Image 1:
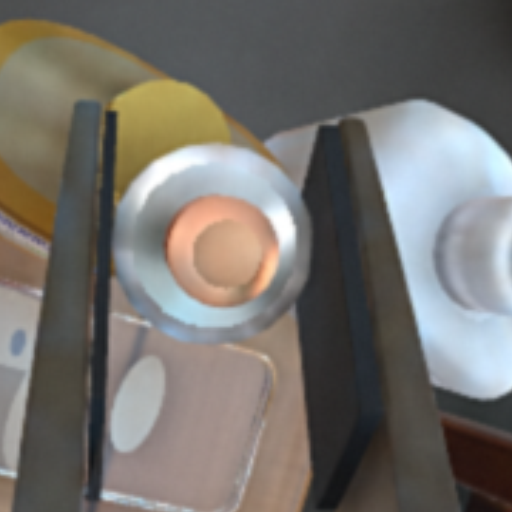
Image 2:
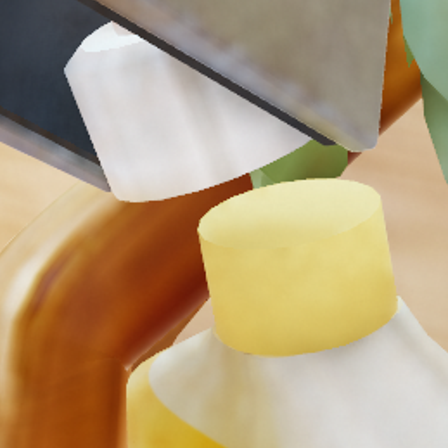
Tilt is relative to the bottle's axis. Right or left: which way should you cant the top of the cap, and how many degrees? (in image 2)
Right, 11 degrees

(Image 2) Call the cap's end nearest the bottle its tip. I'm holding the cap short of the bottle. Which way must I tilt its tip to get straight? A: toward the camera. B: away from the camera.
B

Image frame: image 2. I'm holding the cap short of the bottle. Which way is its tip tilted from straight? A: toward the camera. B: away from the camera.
A

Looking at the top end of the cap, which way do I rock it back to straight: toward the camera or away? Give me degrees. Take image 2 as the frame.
Toward the camera, 4°

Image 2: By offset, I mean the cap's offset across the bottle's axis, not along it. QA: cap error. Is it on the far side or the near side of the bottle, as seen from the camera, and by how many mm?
Near side, 15.2 mm

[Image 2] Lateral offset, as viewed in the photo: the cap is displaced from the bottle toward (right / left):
Left

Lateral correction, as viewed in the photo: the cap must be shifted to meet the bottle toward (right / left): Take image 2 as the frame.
Right

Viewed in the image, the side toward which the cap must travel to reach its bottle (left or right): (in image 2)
Right
